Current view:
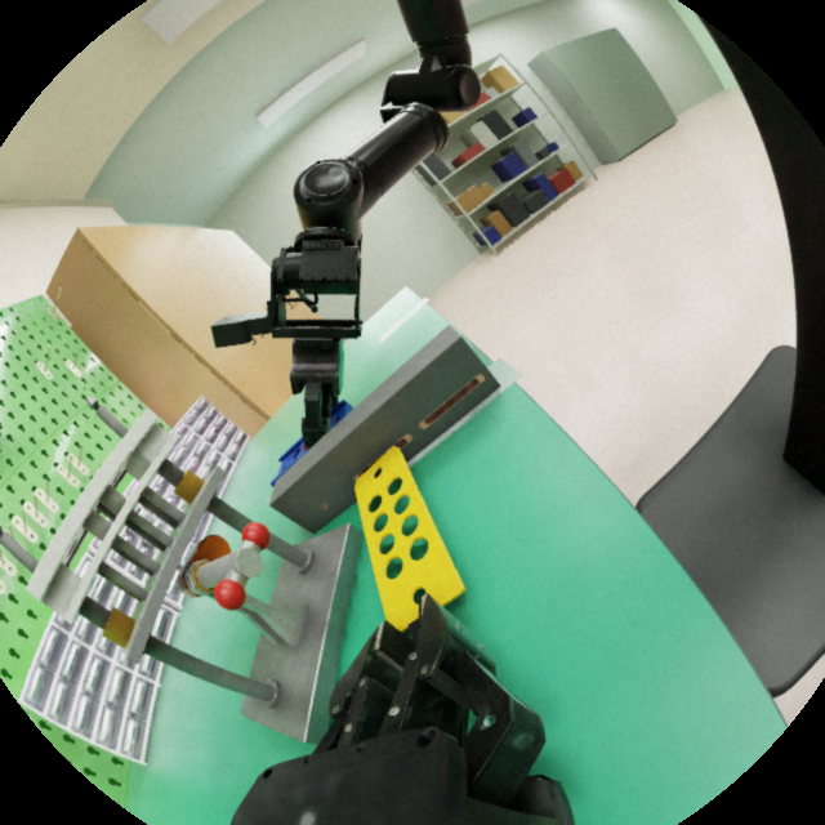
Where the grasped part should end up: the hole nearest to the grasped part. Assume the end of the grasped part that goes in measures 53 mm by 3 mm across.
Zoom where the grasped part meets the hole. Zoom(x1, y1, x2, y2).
zoom(250, 380, 510, 640)
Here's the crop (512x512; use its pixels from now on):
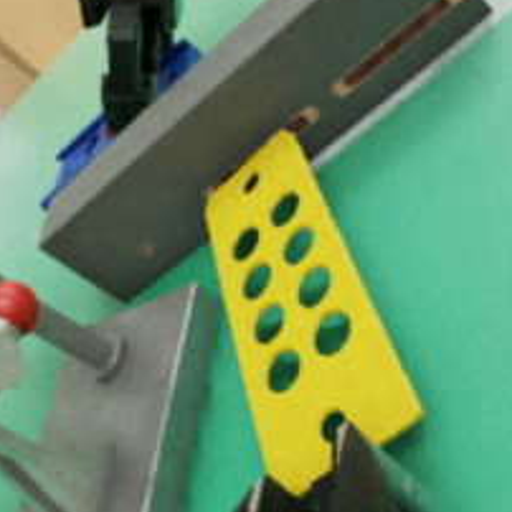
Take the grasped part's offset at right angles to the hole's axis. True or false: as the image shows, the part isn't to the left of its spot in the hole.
False
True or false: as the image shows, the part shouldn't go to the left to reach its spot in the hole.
True
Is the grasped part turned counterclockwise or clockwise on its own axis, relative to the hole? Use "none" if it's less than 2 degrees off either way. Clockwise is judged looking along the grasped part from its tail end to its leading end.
none
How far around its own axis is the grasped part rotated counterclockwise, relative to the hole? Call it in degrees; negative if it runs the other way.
+0.3
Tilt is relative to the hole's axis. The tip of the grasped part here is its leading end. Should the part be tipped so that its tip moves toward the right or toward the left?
Its tip should move toward the right.
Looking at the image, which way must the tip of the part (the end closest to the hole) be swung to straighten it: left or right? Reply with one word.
right
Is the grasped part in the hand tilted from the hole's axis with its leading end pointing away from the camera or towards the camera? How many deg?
away, 0.9 degrees
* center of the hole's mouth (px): [259, 156]
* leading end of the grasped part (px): [245, 165]
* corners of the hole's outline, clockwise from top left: [210, 188], [301, 113], [311, 121], [220, 195]
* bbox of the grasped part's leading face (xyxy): [206, 127, 286, 201]
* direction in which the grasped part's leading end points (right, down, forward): [-0.27, -0.43, 0.86]
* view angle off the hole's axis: 35.6 degrees
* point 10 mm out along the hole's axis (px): [261, 169]
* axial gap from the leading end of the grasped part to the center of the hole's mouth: 9.6 mm
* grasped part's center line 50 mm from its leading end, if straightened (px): [252, 244]
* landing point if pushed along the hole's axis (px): [244, 152]
